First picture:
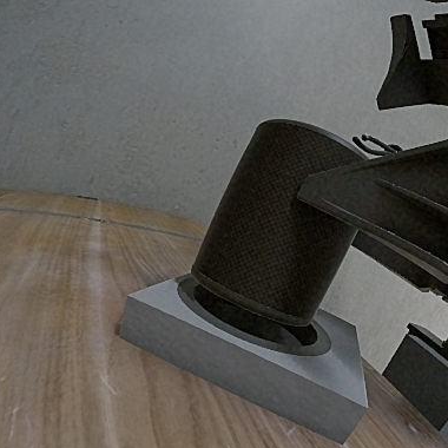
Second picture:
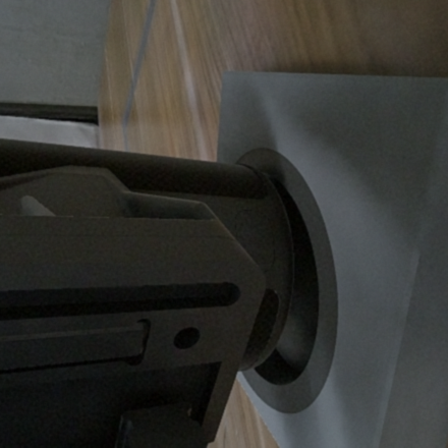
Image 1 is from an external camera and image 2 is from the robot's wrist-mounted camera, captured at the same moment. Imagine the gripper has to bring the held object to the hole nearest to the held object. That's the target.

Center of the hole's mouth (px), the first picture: (257, 310)
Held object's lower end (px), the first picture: (250, 297)
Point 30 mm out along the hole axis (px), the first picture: (276, 265)
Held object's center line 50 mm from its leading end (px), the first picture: (285, 224)
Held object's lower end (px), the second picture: (241, 264)
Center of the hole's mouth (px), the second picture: (259, 275)
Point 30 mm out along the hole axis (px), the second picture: (186, 282)
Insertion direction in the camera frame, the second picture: [0.95, -0.04, 0.32]
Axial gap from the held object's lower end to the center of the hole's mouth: 4.8 mm
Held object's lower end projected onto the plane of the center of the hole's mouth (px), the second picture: (251, 263)
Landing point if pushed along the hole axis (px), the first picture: (247, 304)

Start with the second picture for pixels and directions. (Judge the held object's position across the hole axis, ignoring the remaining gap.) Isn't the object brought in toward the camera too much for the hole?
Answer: No

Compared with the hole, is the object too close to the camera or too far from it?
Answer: Too far

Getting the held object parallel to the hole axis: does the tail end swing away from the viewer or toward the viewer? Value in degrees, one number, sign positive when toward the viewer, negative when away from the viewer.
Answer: -4

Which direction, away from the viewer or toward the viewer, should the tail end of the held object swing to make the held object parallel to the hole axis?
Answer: Away

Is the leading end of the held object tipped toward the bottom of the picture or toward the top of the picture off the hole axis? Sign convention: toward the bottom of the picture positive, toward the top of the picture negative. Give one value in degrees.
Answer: +5

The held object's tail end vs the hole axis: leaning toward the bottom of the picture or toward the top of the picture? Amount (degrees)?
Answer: Up, 5°

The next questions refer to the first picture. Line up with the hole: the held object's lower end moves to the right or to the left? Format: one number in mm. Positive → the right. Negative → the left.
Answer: +6.8
